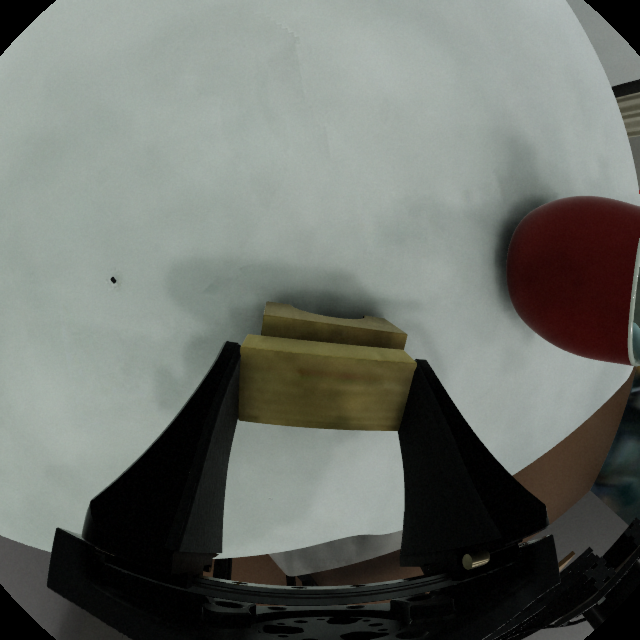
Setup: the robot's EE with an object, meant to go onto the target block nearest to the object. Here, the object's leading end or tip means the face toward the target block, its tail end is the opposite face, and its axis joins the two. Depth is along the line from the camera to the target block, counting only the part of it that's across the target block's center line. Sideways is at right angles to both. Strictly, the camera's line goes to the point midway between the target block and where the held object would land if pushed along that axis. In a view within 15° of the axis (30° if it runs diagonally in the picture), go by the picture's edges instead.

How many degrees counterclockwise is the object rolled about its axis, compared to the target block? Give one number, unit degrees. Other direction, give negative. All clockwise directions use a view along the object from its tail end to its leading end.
3
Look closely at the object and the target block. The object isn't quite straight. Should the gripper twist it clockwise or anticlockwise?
clockwise
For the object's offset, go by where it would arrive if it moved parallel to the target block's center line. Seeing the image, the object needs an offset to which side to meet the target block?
The right
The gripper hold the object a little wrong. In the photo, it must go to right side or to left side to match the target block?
Right side
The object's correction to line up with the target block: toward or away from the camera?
Toward
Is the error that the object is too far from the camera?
Yes
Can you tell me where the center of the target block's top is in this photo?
[333, 359]
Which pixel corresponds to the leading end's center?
[323, 377]
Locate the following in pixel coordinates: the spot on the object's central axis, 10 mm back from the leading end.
[325, 389]
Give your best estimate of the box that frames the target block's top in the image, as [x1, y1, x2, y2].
[254, 313, 409, 396]
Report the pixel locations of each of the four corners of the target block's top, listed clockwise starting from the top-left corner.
[262, 313], [409, 333], [391, 396], [254, 384]
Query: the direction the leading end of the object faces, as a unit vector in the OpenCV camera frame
[-0.08, -0.24, 0.97]
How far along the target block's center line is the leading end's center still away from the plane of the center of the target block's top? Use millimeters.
5 mm
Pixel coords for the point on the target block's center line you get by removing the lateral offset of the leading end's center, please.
[336, 365]
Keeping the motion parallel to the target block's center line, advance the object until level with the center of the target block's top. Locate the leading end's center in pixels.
[321, 371]
